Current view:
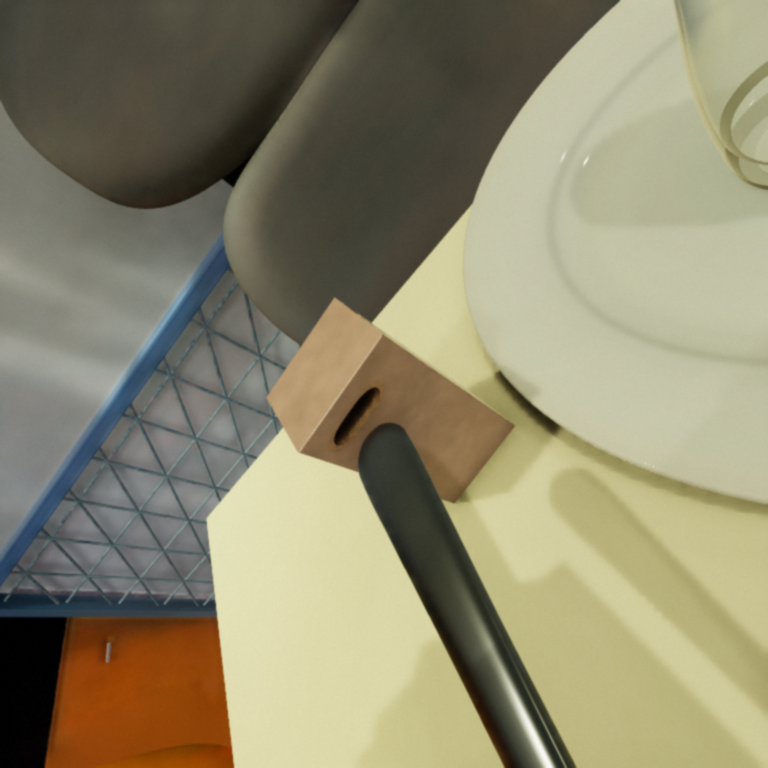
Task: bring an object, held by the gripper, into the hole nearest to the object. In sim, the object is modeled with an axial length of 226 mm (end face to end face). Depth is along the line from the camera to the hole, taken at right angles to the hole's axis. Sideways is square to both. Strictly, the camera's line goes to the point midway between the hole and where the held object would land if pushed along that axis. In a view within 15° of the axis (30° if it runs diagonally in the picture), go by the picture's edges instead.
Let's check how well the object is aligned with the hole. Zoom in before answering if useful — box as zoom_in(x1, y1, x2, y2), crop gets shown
zoom_in(290, 340, 600, 650)
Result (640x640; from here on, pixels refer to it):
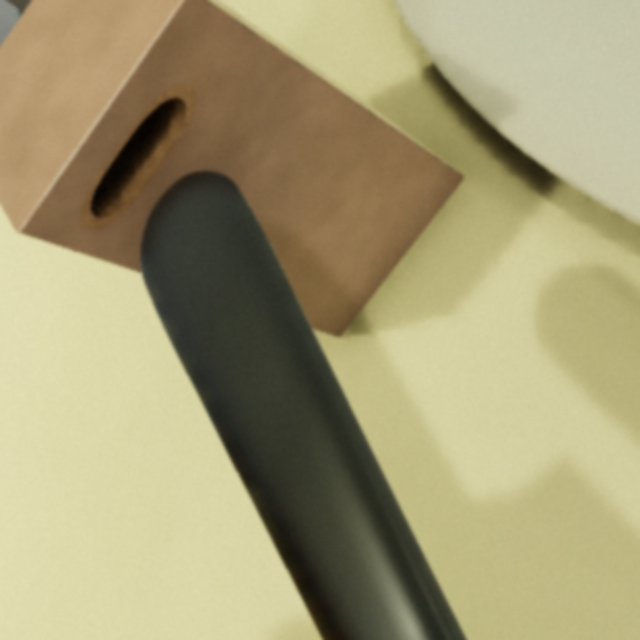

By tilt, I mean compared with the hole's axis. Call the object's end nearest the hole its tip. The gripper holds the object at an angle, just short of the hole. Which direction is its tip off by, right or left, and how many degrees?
Right, 9 degrees

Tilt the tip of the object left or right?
Left

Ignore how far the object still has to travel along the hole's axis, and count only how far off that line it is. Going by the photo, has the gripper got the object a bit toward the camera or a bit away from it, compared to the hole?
A bit toward the camera, 1.8 mm.

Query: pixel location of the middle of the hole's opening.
(138, 158)

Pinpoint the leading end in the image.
(167, 191)

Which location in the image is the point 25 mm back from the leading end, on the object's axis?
(229, 310)

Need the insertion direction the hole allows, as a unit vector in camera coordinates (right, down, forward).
[-0.49, -0.46, 0.74]

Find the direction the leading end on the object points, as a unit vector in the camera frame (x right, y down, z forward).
[-0.35, -0.53, 0.77]

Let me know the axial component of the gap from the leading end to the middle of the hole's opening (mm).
11.8

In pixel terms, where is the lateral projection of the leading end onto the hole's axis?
(172, 198)

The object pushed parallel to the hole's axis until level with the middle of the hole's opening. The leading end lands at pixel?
(133, 152)
